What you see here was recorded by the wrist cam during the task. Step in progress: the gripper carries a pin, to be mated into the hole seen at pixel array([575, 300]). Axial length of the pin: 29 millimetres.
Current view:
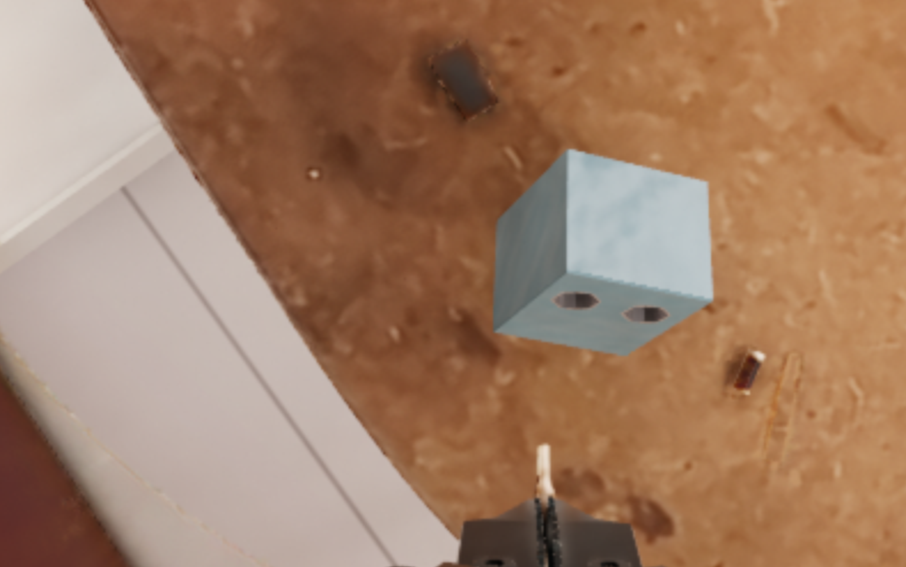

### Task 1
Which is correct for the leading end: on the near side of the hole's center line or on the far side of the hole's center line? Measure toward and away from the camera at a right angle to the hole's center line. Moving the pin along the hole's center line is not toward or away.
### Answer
Far side
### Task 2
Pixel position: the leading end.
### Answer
(544, 446)
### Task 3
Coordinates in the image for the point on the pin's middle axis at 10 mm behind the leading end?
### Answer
(543, 497)
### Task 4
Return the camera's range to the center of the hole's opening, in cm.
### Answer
25.1 cm
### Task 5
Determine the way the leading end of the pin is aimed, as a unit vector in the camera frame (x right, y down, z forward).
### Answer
[0.03, -0.91, 0.42]
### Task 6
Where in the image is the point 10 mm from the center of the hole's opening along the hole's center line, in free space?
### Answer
(575, 347)
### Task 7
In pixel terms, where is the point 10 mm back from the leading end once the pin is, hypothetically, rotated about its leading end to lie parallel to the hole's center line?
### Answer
(543, 497)
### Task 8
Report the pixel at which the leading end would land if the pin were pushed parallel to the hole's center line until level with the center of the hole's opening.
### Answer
(546, 304)
